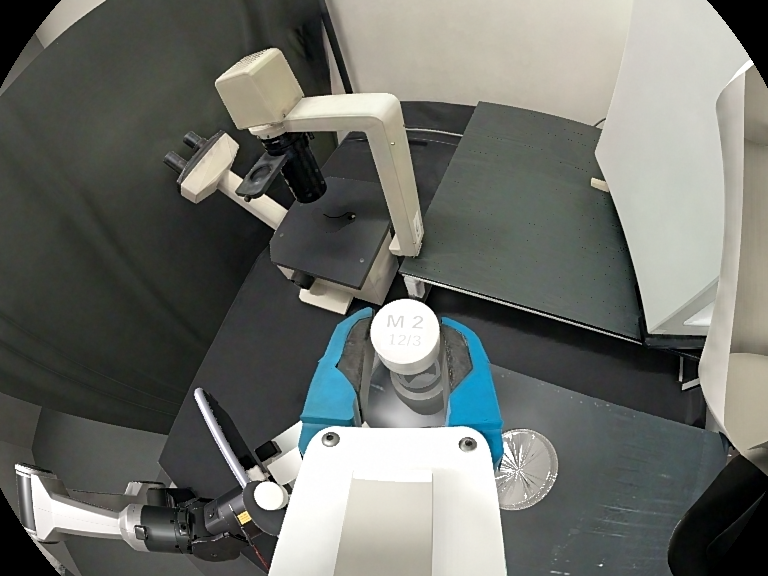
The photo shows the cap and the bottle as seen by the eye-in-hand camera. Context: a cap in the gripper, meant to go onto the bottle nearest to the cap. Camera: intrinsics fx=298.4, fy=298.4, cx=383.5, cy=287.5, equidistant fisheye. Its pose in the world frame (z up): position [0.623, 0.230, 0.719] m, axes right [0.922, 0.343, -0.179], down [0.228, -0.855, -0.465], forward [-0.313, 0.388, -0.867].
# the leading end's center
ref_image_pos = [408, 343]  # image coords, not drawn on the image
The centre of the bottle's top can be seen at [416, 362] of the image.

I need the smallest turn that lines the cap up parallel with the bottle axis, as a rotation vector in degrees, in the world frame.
[0, -1, 0]

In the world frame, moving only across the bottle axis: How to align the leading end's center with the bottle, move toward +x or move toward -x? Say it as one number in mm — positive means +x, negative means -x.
+7.7

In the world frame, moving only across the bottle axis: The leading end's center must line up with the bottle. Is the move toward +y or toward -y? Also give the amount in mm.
-y, 8.5 mm

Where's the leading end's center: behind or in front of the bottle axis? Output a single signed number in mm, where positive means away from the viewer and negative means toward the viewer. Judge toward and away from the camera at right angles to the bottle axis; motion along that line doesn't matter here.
+11.4

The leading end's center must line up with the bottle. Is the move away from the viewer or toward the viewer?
Toward
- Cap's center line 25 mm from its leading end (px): [404, 330]
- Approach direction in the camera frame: [0.18, 0.46, 0.87]
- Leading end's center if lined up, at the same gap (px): [415, 359]
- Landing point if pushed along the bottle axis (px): [410, 347]
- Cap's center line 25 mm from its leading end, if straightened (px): [404, 330]
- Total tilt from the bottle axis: 1°
